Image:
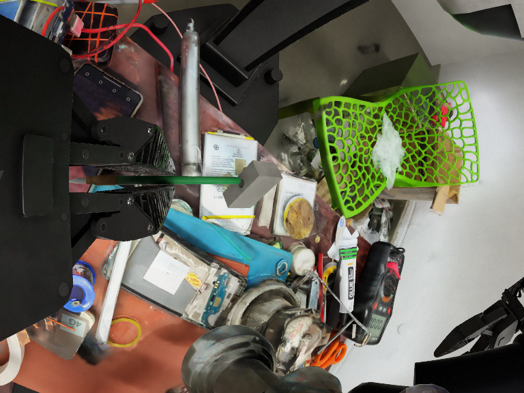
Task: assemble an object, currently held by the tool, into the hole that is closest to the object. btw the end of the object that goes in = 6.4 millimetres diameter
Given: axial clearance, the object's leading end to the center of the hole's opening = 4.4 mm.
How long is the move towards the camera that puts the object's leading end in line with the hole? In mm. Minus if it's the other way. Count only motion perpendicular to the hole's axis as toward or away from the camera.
-1.5
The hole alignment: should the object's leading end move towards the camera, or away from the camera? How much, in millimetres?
1.5 mm away
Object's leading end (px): [238, 180]
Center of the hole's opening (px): [241, 183]
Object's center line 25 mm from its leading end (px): [215, 180]
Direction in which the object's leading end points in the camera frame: [0.71, -0.03, 0.70]
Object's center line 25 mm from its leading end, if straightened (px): [215, 178]
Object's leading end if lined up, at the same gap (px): [237, 183]
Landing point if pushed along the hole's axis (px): [242, 180]
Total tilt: 3°
